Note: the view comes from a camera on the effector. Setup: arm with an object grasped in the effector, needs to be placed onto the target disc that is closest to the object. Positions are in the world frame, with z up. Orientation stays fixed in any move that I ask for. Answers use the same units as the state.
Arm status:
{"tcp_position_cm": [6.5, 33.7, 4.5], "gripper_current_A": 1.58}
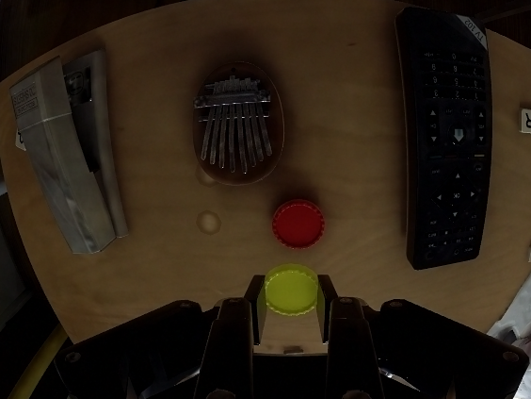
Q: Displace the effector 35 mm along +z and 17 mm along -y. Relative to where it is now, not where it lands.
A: [0.0, -1.7, 3.5]
